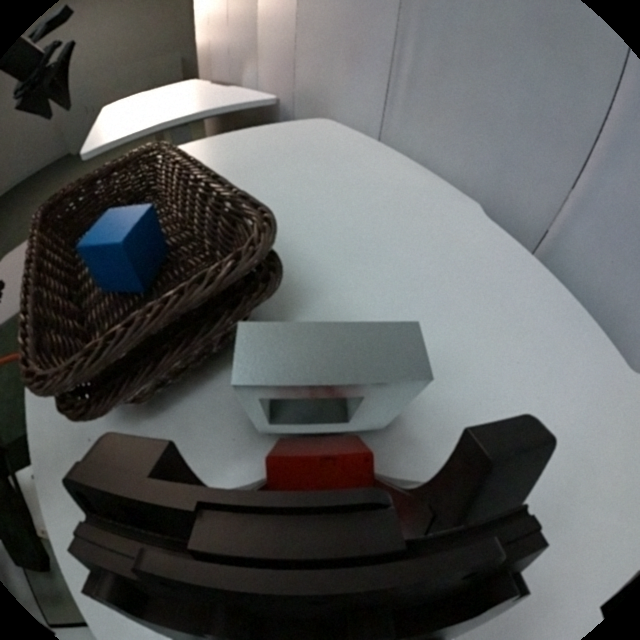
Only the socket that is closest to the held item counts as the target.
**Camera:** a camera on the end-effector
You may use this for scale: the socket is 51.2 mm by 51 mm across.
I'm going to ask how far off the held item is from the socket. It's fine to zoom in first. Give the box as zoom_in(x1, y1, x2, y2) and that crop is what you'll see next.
zoom_in(210, 360, 420, 570)
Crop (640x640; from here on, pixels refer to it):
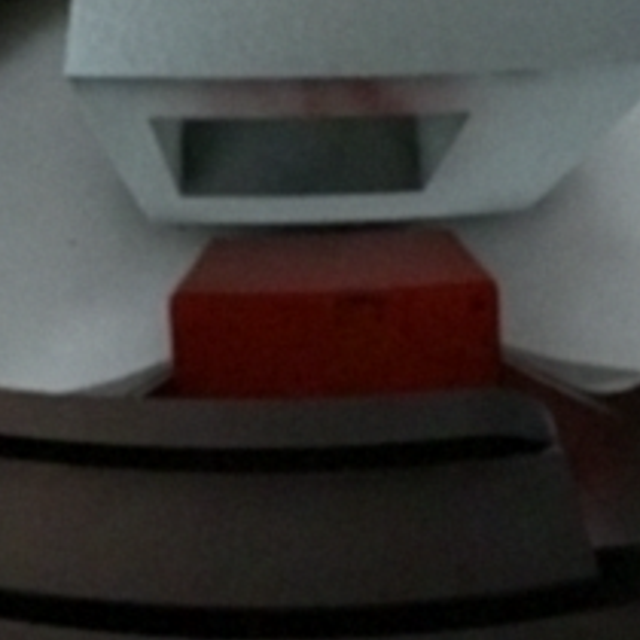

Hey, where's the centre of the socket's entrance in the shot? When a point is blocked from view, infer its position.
(305, 162)

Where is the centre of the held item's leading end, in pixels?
(331, 258)

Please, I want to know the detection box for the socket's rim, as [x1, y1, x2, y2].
[146, 111, 472, 197]

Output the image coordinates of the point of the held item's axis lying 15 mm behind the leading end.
(335, 338)

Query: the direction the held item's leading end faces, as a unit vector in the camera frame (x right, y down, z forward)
[-0.04, -0.97, 0.23]

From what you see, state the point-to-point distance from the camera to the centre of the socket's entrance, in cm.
16.0 cm

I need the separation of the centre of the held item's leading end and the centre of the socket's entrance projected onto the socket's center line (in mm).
18.0

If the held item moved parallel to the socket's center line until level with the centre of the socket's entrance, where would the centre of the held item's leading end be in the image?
(327, 163)

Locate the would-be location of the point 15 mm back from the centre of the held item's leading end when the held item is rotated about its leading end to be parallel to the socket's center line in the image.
(335, 341)

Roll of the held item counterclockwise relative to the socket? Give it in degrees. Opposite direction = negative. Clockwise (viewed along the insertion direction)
4

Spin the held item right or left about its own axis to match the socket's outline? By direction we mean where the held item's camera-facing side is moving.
Right

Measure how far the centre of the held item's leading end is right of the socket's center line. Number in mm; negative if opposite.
3.9

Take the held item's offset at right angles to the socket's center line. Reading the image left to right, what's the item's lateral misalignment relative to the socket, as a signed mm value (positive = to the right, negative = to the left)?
+3.9 mm

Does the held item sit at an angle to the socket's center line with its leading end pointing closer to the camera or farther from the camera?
Closer
